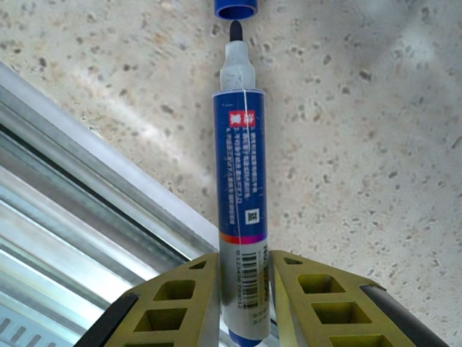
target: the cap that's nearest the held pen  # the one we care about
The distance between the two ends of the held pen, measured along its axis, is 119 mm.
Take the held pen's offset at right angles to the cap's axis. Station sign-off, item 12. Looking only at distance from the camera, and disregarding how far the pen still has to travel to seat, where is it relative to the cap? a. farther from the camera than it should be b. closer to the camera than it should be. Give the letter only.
b

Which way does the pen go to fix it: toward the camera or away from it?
Away from the camera, 5.0 mm.

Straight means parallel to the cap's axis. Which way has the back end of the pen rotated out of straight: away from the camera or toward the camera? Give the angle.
Toward the camera, 10°

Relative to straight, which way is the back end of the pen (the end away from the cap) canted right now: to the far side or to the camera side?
Camera side

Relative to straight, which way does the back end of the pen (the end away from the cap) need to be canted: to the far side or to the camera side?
Far side
